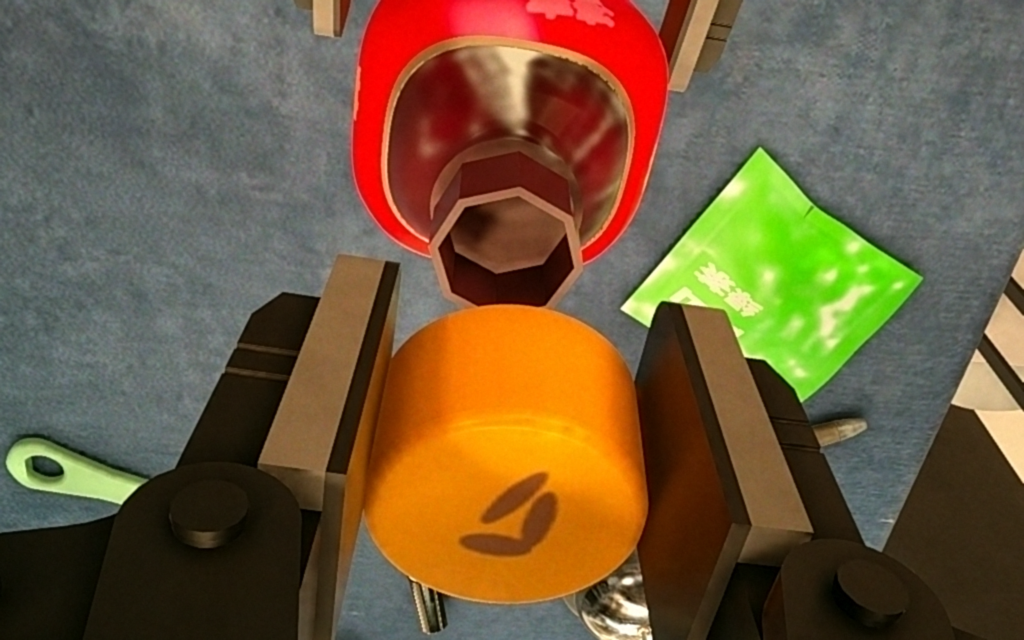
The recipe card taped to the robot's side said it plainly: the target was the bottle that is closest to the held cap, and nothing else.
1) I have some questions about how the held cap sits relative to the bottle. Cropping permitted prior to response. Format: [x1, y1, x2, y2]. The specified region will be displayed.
[190, 30, 800, 640]
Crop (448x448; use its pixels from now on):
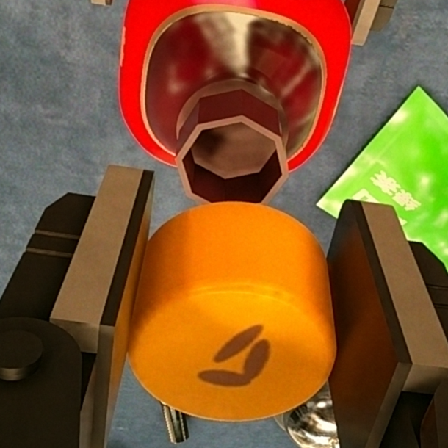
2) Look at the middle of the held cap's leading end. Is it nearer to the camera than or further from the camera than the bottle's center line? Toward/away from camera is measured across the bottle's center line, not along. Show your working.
Leading end at [233, 275], bottle at [232, 167]
Gap along the axis ≈ 43.0 mm
Pushed straight on, it lands at [233, 151]
Its miss has a component of 16.5 px nearer to the camera
Scale that way ≈ 4.08 px/mm
Offset = 16.5 / 4.08 = 4.0 mm
Answer: nearer
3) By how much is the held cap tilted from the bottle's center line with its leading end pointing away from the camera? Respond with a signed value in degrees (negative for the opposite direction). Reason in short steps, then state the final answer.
Leading end at [233, 275]
10 mm back along its center line: [232, 320]
If it were straight, that would be at [233, 316]
The difference has a component of 4.3 px further from the camera
At about 5.04 px/mm, that's 4.3 / 5.04 = 0.9 mm
Its rear end leans asin(0.9 / 10) = 5° that way, so its leading end points nearer to the camera
Answer: -5
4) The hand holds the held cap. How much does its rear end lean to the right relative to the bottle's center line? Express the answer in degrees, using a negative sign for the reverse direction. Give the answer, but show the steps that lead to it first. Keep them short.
Leading end at [233, 275]
10 mm back along its center line: [232, 320]
If it were straight, that would be at [233, 316]
The difference has a component of 0.9 px to the left
At about 6.67 px/mm, that's 0.9 / 6.67 = 0.1 mm
Its rear end leans asin(0.1 / 10) = 1° that way, so its leading end points to the right
Answer: -1
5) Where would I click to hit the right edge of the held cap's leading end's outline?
[327, 276]
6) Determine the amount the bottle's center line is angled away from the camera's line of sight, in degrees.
29
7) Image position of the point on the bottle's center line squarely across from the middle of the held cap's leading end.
[232, 294]
